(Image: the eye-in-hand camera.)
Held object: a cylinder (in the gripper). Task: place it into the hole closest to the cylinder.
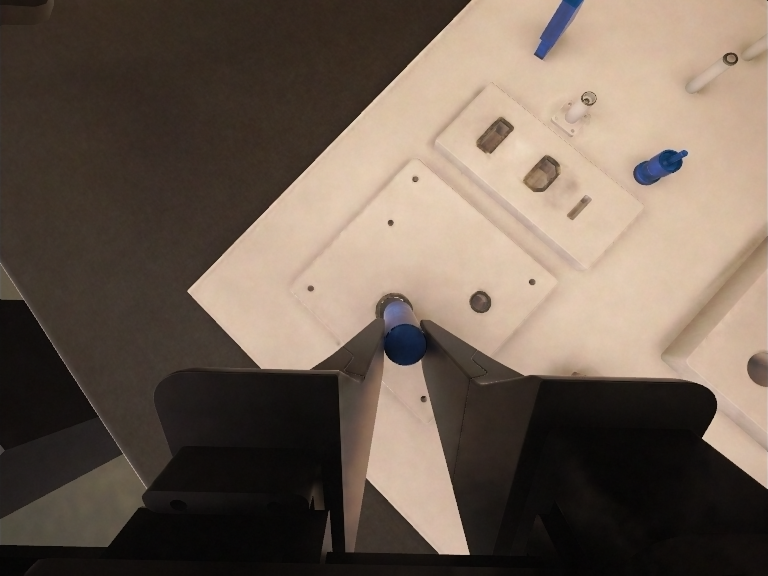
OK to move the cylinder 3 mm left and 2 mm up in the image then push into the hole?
Not yet. Swing the cylinder's rear end 2 deg left and 12 deg up in the image, pivoting on its leading end. Then make that move, and guide it straight in.
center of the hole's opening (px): (393,311)
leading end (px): (398,314)
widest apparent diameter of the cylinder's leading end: 29 px
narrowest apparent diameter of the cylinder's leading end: 28 px
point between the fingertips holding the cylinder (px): (399,330)
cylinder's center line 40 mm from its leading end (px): (403,337)
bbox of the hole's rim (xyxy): [378, 296, 408, 326]
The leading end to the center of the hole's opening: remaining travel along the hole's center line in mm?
Hard to tell from nearly end-on: about 0 to 10 mm. A side view would settle it.
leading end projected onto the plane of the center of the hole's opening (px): (398,314)
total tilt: 12 deg
